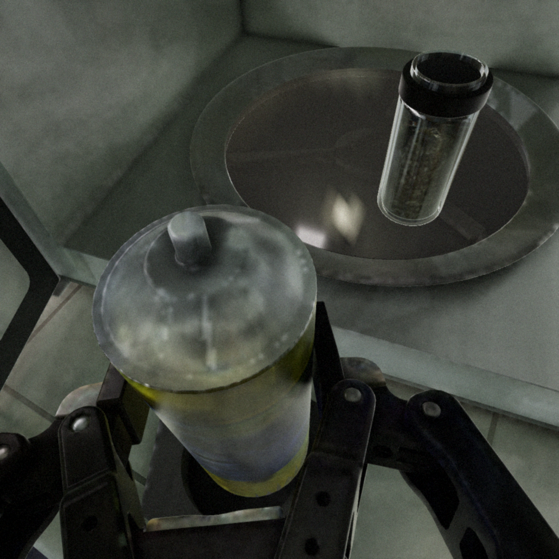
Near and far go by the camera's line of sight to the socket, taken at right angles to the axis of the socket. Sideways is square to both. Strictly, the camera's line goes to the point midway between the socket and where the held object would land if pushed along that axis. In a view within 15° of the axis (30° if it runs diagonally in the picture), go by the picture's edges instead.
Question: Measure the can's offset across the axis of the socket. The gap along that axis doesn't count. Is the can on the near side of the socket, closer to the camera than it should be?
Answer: No
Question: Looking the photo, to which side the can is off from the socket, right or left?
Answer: Right
